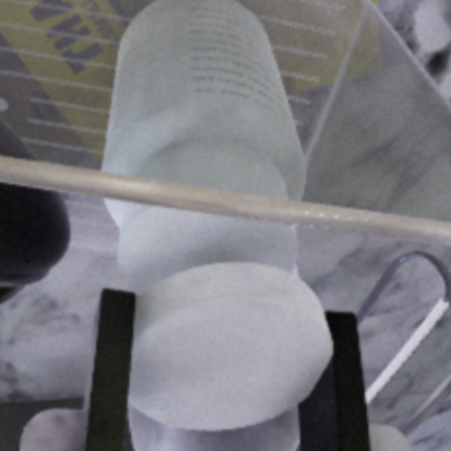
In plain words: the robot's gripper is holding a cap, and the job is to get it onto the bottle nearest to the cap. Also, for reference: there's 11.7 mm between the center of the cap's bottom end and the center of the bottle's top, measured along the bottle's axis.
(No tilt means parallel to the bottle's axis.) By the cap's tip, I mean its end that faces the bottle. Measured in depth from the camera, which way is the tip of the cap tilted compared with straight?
Away from the camera
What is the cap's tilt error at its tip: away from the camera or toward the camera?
The tip is off by 4.7° away from the camera.
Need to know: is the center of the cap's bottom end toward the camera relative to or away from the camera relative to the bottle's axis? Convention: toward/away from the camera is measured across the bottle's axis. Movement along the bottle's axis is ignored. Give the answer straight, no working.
Away
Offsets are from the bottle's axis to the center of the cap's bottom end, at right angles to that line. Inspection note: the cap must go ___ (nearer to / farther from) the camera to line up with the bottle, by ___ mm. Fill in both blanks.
Nearer to, 14 mm
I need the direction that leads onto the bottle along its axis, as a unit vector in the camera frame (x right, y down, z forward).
[0.01, -0.56, 0.83]
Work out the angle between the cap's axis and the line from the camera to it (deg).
49.6
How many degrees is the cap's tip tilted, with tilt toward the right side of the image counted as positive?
-3.3°
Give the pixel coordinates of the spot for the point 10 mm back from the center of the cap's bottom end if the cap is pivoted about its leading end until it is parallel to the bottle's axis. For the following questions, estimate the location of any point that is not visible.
[224, 373]
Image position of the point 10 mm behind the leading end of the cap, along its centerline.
[227, 371]
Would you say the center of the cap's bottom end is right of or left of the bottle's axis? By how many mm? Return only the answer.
2 mm right
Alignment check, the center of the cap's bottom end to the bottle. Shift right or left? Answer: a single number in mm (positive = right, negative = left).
-2
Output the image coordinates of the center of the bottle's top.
[208, 260]
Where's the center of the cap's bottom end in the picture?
[221, 337]
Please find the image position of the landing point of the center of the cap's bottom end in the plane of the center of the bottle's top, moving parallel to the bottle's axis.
[218, 298]
